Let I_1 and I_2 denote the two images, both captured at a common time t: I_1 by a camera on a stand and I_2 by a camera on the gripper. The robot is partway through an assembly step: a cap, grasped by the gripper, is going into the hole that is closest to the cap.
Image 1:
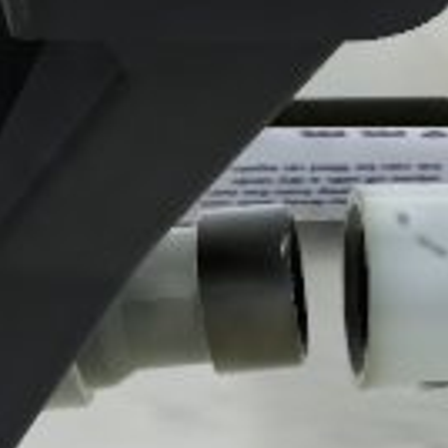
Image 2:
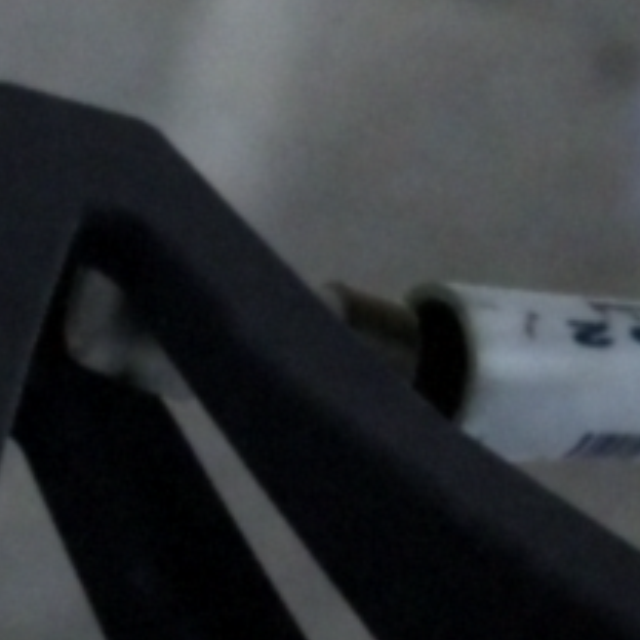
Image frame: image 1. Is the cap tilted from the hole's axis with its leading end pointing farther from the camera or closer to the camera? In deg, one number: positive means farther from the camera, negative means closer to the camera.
-11
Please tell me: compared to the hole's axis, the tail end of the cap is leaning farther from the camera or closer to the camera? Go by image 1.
farther
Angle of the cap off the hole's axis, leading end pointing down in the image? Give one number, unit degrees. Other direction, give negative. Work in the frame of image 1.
-5
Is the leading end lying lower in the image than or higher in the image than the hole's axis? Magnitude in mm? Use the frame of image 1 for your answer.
higher, 0.4 mm
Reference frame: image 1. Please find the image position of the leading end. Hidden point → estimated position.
[298, 285]
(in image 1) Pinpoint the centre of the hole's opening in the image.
[355, 289]
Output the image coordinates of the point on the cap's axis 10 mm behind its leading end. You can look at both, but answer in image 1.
[155, 300]
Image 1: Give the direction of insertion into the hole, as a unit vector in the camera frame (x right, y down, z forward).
[0.98, -0.03, 0.21]
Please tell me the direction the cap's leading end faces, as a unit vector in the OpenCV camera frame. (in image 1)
[0.99, -0.10, 0.02]
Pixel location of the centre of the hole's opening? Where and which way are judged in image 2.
[422, 369]
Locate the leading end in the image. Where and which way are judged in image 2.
[382, 370]
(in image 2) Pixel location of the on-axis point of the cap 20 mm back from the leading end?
[152, 297]
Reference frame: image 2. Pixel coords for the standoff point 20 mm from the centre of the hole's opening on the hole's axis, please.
[199, 348]
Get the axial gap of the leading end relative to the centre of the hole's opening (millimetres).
4.0 mm
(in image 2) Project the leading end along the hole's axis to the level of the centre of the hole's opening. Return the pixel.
[425, 374]
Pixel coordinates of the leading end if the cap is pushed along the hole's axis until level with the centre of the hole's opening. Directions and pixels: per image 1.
[356, 284]
